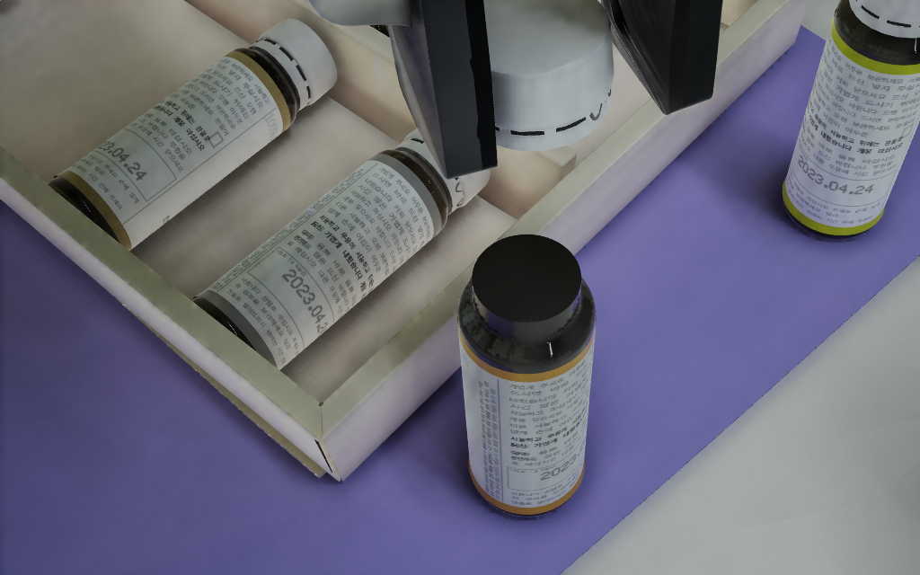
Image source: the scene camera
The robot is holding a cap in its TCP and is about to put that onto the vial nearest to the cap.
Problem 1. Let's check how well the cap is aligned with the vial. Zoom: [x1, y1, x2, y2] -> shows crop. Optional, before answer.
[260, 0, 740, 480]
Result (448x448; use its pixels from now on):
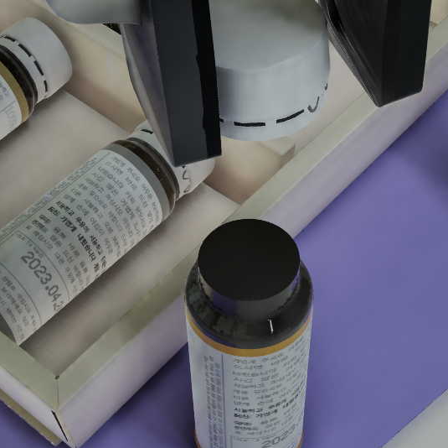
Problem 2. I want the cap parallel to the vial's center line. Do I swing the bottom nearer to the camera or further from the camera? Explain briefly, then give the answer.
Bottom at (258,96)
10 mm back along its center line: (254,43)
If it were straight, that would be at (259,48)
The difference has a component of 5.1 px further from the camera
At about 4.75 px/mm, that's 5.1 / 4.75 = 1.1 mm
Its back end leans asin(1.1 / 10) = 6° that way, so its bottom points nearer to the camera
Answer: further
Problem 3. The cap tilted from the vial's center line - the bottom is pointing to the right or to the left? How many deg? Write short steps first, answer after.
Bottom at (258,96)
10 mm back along its center line: (254,43)
If it were straight, that would be at (259,48)
The difference has a component of 5.1 px to the left
At about 6.84 px/mm, that's 5.1 / 6.84 = 0.7 mm
Its back end leans asin(0.7 / 10) = 4° that way, so its bottom points to the right
Answer: right, 4°
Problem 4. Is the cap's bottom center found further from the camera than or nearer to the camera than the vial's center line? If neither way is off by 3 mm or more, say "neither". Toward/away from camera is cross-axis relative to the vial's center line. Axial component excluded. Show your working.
Bottom at (258,96), vial at (248,258)
Gap along the axis ≈ 35.7 mm
Pushed straight on, it lands at (256,236)
Its miss has a component of 21.8 px further from the camera
Scale that way ≈ 4.48 px/mm
Offset = 21.8 / 4.48 = 4.9 mm
Answer: further
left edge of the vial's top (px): (197,258)
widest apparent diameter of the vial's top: 102 px
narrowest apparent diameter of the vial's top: 83 px
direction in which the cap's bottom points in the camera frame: [0.11, 0.66, 0.74]
